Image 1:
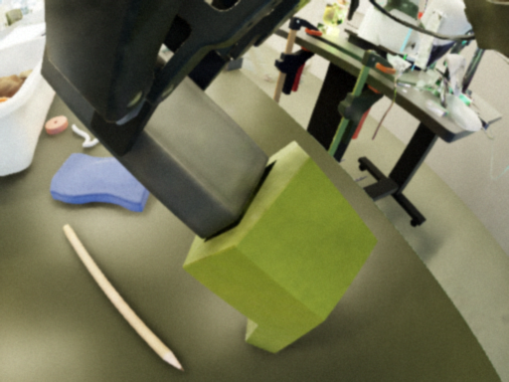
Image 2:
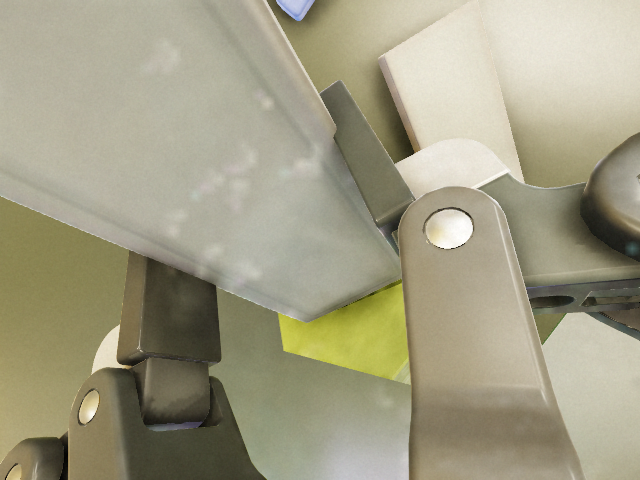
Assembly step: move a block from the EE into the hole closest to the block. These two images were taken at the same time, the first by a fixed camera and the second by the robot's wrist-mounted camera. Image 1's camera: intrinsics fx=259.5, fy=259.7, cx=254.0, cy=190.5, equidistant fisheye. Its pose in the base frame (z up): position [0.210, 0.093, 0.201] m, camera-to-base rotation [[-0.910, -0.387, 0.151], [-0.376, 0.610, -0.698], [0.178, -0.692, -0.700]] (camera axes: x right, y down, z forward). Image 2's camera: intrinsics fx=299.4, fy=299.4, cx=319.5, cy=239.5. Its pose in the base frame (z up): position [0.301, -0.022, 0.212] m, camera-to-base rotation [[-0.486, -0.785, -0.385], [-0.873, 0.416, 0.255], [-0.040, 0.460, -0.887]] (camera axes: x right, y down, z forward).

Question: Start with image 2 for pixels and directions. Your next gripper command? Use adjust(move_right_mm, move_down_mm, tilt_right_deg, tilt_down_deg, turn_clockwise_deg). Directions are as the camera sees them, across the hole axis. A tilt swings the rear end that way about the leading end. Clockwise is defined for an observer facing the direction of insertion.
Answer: adjust(1.9, -2.7, 1, 0, 3)
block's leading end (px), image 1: (239, 198)
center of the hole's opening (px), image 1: (241, 199)
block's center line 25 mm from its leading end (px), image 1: (203, 164)
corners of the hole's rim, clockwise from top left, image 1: (243, 182), (278, 158), (238, 225), (202, 243)
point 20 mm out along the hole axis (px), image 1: (214, 172)
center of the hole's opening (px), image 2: (353, 265)
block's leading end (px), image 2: (348, 269)
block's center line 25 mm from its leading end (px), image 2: (321, 245)
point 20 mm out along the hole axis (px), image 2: (335, 245)
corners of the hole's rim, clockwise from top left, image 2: (294, 259), (397, 210), (428, 272), (308, 321)
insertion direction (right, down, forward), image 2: [0.44, 0.43, 0.79]
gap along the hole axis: 2.0 mm
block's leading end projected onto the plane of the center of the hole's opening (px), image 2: (349, 271)
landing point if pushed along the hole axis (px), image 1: (242, 200)

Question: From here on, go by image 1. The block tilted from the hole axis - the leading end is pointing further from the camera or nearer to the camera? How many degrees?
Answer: 0.7 degrees further
